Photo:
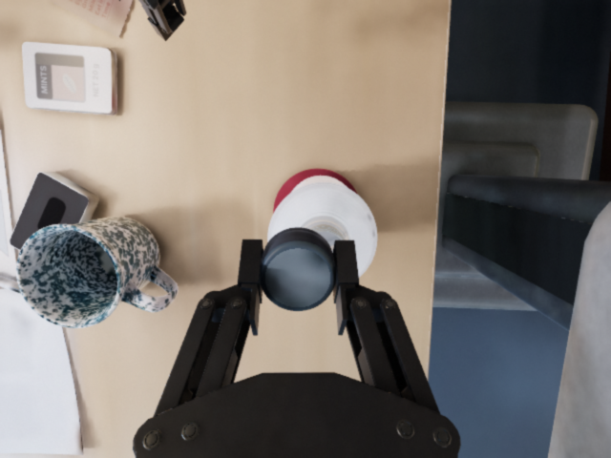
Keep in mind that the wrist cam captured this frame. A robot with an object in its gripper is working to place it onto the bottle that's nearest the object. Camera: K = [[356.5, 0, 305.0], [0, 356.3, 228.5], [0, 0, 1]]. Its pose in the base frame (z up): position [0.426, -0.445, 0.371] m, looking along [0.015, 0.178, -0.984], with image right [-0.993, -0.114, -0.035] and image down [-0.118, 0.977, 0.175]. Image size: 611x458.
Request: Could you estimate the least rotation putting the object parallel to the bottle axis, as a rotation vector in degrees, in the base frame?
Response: [8, 4, 0]
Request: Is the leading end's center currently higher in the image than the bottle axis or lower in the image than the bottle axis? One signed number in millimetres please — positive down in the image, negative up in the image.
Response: -3
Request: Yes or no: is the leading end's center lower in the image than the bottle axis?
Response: No
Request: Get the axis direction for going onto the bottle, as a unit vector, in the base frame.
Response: [0.00, 0.00, -1.00]
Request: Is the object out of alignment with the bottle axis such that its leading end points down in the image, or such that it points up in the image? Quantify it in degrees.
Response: Up, 8°
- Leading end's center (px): (297, 260)
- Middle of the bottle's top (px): (323, 253)
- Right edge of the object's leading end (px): (333, 260)
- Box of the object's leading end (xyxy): [262, 227, 333, 292]
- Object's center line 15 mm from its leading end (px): (297, 275)
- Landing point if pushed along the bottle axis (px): (300, 247)
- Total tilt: 9°
